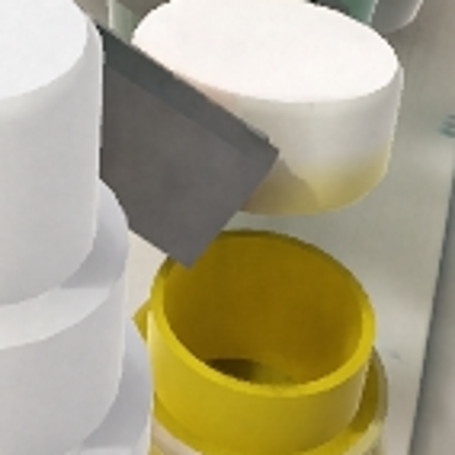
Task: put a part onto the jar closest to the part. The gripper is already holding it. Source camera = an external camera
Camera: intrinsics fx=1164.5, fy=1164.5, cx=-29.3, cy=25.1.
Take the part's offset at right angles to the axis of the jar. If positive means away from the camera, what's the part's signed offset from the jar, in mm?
+13.0 mm

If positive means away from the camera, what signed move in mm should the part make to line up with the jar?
-13.0 mm

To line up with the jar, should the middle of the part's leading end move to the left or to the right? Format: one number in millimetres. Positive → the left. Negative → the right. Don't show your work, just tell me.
-3.9

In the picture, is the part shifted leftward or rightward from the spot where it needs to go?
It's shifted leftward.

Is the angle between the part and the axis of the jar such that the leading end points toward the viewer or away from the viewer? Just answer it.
Toward
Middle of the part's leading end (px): (250, 145)
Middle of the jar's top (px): (261, 306)
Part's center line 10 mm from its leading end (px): (262, 72)
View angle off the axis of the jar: 44 degrees
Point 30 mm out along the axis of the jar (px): (292, 105)
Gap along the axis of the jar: 13.2 mm
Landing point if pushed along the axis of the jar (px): (239, 225)
